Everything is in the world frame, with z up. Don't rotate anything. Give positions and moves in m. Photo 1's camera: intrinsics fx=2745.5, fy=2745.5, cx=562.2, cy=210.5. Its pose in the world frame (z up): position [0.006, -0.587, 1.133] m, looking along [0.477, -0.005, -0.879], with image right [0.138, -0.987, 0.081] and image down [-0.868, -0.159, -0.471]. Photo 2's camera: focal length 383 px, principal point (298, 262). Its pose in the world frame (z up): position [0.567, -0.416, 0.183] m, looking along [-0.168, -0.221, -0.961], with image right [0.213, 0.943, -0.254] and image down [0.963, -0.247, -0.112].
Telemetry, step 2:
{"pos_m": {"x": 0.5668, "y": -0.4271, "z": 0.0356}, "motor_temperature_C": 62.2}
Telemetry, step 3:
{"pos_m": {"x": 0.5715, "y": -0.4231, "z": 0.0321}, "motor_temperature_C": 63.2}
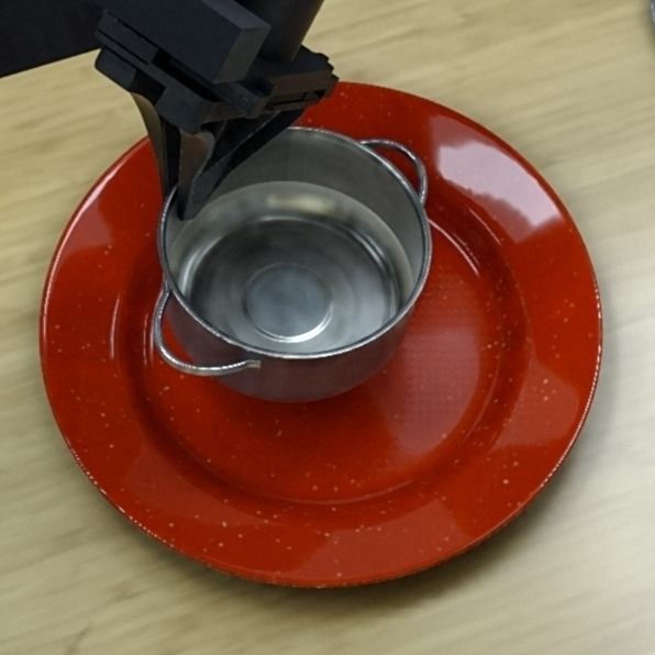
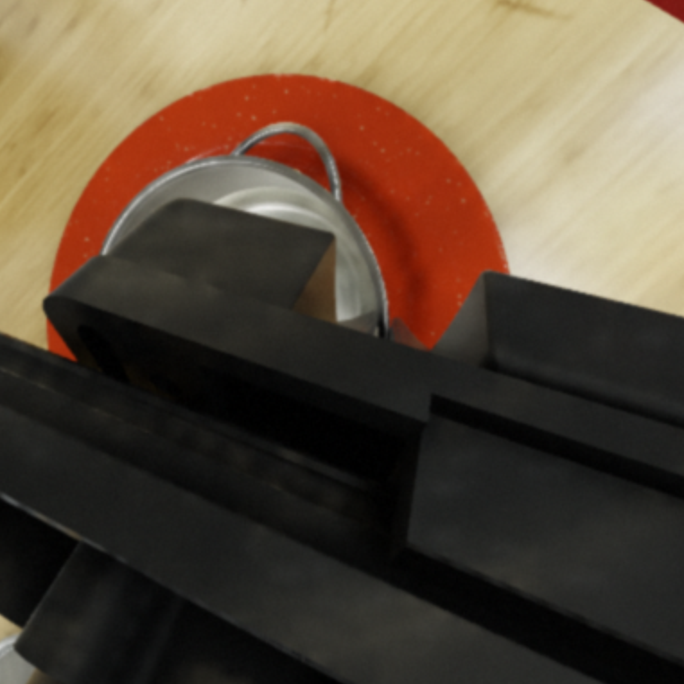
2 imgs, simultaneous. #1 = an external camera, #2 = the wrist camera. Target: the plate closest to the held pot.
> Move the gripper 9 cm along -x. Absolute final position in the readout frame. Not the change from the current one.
{"x": 0.4815, "y": -0.4231, "z": 0.0321}
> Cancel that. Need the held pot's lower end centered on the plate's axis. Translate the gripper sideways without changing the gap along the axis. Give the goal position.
{"x": 0.5686, "y": -0.4401, "z": 0.0321}
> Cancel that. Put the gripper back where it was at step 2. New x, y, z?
{"x": 0.5668, "y": -0.4271, "z": 0.0356}
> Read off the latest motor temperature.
63.2 C
